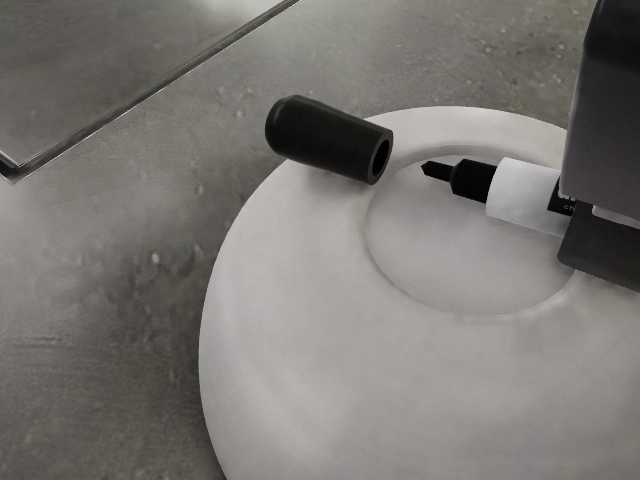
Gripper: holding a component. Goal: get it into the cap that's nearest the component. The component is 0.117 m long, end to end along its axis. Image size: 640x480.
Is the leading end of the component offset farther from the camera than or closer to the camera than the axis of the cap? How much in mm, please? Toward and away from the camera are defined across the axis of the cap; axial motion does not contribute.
closer, 4 mm
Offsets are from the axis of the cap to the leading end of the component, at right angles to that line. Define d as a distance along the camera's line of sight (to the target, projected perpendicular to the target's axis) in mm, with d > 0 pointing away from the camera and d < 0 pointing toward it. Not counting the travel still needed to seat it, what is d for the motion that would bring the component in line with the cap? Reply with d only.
4
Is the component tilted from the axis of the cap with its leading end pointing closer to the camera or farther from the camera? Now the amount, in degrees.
farther, 5°
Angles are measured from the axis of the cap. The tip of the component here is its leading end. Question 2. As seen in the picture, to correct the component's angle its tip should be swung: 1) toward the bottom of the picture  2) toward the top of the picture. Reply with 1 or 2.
2
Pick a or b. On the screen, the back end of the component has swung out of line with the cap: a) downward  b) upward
b
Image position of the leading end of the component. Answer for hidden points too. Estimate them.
(420, 166)
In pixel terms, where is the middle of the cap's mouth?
(380, 157)
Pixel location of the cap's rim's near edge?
(375, 155)
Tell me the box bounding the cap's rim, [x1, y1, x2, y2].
[372, 139, 389, 175]
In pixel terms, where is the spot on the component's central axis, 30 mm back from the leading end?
(532, 196)
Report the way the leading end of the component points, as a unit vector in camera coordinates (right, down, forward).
[-0.85, -0.30, 0.43]
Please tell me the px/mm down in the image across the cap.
3.6
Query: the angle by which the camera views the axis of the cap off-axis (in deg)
72°
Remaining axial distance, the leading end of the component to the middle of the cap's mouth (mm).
13 mm
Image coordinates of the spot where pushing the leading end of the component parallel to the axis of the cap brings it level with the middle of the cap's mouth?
(378, 151)
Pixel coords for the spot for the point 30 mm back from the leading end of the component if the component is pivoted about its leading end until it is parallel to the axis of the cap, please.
(530, 204)
